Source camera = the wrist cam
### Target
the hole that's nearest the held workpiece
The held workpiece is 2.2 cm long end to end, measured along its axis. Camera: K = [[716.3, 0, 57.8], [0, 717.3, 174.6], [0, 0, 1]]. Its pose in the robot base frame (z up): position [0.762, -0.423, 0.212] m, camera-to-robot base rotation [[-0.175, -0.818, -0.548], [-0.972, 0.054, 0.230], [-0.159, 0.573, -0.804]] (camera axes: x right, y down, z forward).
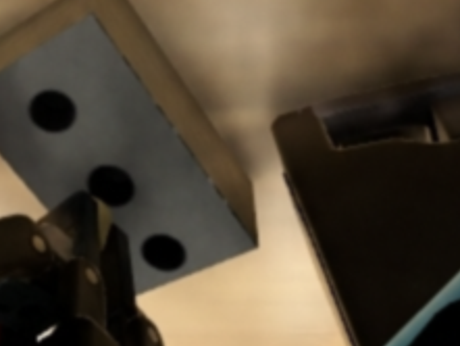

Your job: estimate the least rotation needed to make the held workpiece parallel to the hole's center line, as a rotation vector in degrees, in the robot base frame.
[7, 5, 0]
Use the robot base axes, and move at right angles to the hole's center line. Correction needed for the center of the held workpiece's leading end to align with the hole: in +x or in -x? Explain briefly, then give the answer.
Move right ≈ 4.3 mm, along [-0.28, -0.96, 0.00]
Move away from the camera ≈ -5.7 mm, along [-0.96, 0.28, 0.00]
x: 4.3 × -0.28 + -5.7 × -0.96 = 4.3 mm
Answer: +x
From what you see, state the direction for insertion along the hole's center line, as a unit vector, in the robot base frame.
[0.00, 0.00, -1.00]
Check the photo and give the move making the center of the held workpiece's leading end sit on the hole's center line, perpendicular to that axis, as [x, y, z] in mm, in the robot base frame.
[4.3, -5.8, 0.0]
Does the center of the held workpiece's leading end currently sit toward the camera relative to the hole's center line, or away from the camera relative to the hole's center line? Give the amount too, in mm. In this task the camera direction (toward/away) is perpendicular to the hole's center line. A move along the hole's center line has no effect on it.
away, 5.7 mm
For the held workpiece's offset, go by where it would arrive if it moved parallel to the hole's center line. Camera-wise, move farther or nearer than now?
Nearer
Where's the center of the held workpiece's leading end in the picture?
(92, 210)
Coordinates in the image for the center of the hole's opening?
(111, 186)
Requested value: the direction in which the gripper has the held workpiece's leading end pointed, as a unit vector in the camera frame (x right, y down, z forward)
[0.27, -0.65, 0.71]
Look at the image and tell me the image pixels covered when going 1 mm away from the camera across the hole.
2.6
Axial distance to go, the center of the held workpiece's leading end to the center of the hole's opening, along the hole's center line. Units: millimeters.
6.2 mm
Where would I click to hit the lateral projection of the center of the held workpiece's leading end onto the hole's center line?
(109, 198)
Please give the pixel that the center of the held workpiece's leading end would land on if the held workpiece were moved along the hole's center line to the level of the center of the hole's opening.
(94, 198)
